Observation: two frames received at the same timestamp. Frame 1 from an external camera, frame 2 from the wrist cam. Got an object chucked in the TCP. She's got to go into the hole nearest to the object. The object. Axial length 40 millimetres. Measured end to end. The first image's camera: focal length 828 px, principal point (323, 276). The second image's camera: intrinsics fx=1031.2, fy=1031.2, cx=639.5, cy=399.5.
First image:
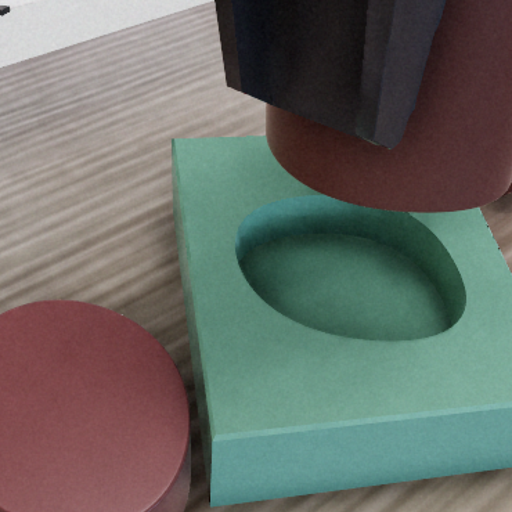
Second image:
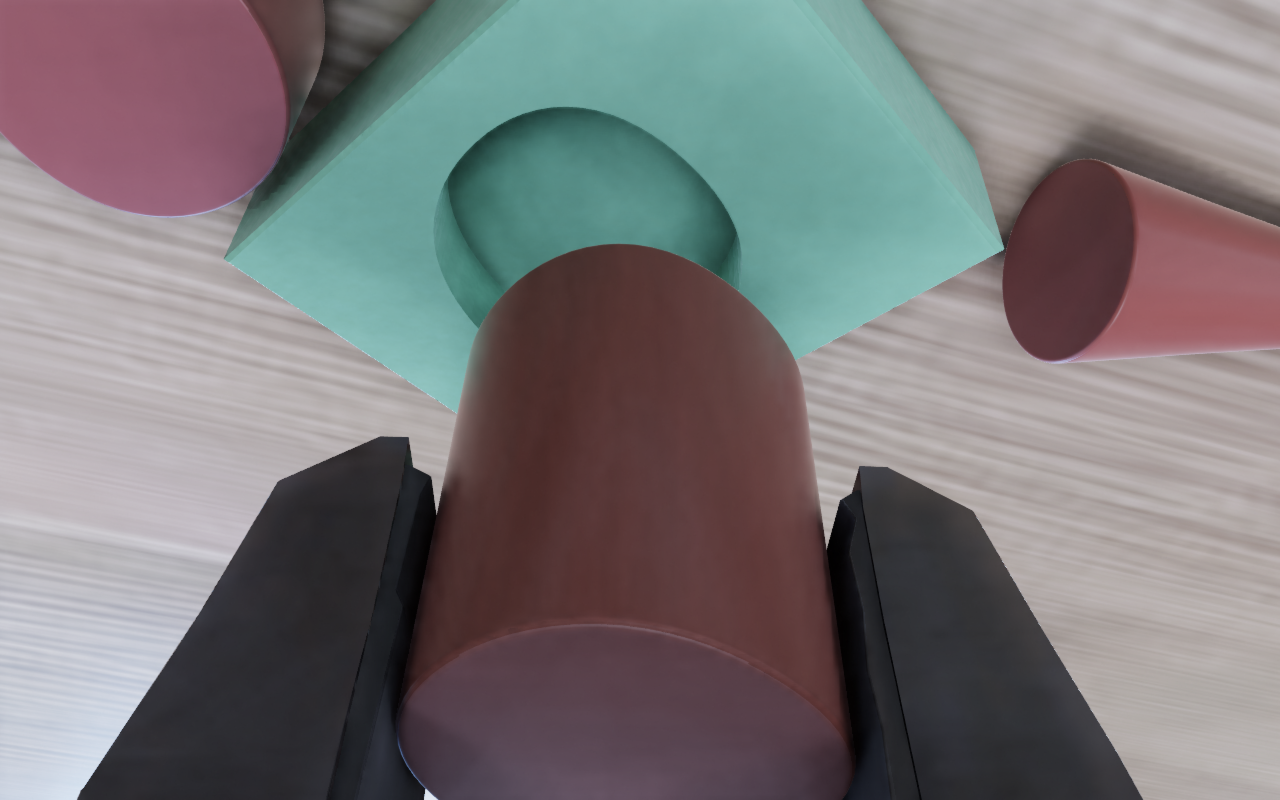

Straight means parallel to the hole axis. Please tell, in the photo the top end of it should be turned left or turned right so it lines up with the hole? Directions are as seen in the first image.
right

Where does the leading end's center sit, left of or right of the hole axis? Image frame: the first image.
right

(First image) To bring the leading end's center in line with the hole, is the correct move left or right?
left

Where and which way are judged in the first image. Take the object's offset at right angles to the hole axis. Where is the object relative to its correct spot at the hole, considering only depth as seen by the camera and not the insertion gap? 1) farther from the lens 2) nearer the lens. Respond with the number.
1

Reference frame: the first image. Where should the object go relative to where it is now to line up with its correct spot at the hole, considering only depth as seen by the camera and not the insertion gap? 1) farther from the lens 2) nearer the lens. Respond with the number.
2

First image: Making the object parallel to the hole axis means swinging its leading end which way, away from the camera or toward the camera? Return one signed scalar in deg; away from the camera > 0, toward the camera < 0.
1
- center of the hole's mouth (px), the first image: (348, 262)
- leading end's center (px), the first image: (384, 151)
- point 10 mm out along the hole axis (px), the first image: (357, 220)
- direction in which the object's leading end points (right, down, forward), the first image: [-0.06, 0.71, 0.70]
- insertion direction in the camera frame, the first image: [-0.12, 0.69, 0.72]
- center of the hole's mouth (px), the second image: (583, 264)
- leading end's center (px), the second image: (631, 398)
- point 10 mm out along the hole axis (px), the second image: (577, 325)
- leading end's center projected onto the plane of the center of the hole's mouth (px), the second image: (639, 265)
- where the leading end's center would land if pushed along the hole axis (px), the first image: (365, 242)

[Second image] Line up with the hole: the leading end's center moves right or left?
left

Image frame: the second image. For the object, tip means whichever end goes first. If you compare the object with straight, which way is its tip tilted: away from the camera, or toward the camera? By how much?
Away from the camera, 3 degrees

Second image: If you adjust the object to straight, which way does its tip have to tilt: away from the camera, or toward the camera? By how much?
Toward the camera, 3 degrees

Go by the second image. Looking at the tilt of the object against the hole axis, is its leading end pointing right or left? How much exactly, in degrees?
0°
